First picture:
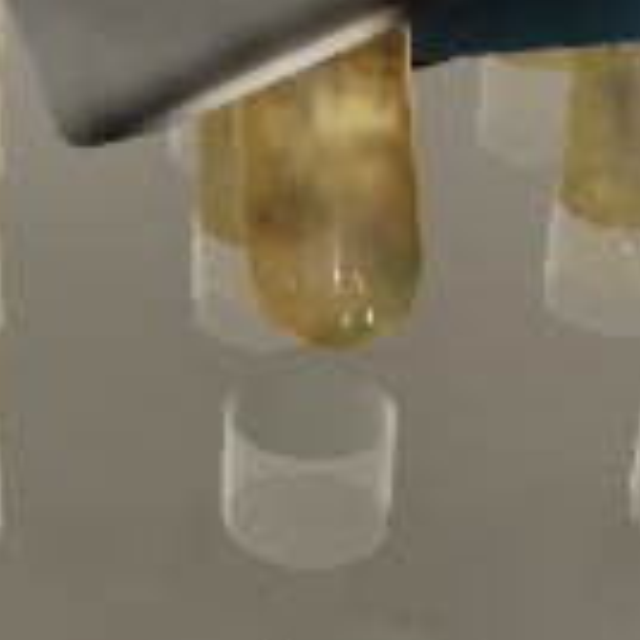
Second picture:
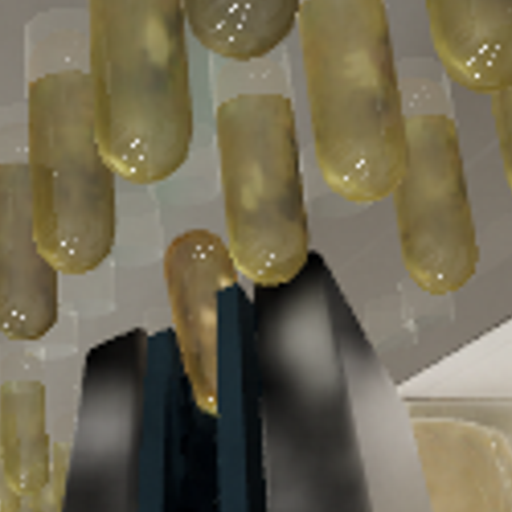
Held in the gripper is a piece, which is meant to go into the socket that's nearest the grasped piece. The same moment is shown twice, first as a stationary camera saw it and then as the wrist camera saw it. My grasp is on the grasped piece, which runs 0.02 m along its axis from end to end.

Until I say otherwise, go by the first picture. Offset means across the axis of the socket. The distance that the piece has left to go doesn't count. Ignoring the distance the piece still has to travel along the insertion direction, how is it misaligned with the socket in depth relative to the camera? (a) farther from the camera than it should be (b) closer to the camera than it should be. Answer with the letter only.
b
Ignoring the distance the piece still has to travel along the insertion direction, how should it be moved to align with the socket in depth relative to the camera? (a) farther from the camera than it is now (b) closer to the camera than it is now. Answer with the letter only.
a
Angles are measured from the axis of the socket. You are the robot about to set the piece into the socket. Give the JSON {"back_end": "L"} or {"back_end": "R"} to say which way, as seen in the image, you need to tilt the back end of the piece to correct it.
{"back_end": "R"}
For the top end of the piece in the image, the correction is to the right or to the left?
right
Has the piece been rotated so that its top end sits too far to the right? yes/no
no
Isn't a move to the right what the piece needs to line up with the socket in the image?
No
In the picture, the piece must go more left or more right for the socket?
More left
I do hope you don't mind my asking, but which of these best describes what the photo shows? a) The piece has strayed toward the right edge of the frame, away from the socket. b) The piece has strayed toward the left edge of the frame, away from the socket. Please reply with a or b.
a
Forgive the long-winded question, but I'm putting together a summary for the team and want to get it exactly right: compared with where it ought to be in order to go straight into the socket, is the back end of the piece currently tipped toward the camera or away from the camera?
Away
